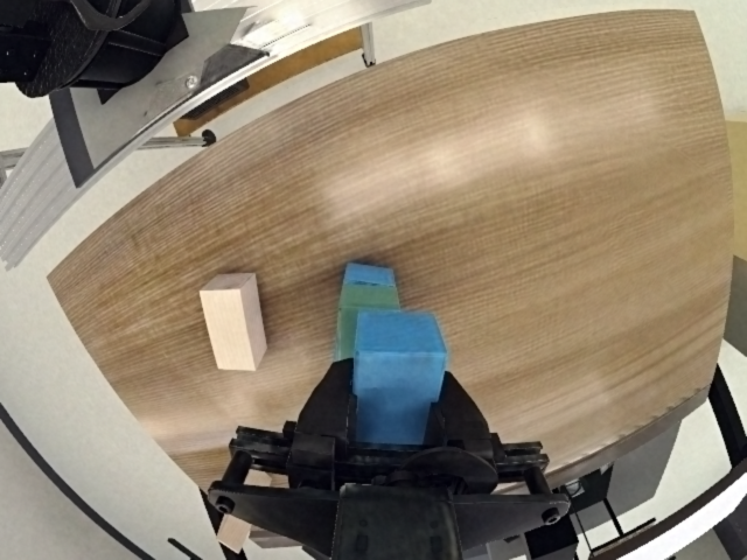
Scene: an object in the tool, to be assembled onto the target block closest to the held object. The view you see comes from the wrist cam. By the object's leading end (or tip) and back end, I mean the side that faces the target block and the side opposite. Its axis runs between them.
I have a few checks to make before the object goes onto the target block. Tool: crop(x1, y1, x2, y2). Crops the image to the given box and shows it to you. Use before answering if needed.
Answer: crop(240, 210, 570, 540)
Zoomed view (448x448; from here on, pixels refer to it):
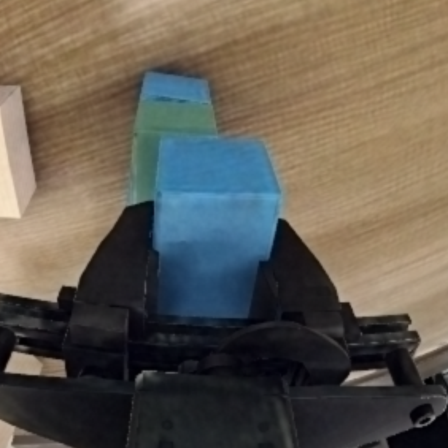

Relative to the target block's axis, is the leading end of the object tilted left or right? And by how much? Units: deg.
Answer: 0 deg

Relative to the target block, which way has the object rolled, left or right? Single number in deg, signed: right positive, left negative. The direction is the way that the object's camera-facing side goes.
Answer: 0

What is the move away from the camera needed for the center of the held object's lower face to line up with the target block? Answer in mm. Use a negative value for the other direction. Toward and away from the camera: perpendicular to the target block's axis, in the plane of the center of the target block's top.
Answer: +13.8

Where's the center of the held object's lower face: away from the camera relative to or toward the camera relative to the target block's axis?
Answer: toward

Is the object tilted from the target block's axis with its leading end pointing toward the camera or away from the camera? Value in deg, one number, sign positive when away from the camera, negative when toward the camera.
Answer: 0

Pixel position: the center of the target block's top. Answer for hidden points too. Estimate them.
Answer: (170, 205)

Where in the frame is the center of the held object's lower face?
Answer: (203, 224)

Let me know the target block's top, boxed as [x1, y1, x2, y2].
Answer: [129, 130, 218, 267]

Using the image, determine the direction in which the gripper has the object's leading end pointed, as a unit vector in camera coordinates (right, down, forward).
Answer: [0.03, -0.36, 0.93]

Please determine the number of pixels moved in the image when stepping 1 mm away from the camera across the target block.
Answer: 2.1

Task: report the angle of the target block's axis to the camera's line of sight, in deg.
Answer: 35 deg

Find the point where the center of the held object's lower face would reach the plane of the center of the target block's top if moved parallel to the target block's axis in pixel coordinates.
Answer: (201, 175)
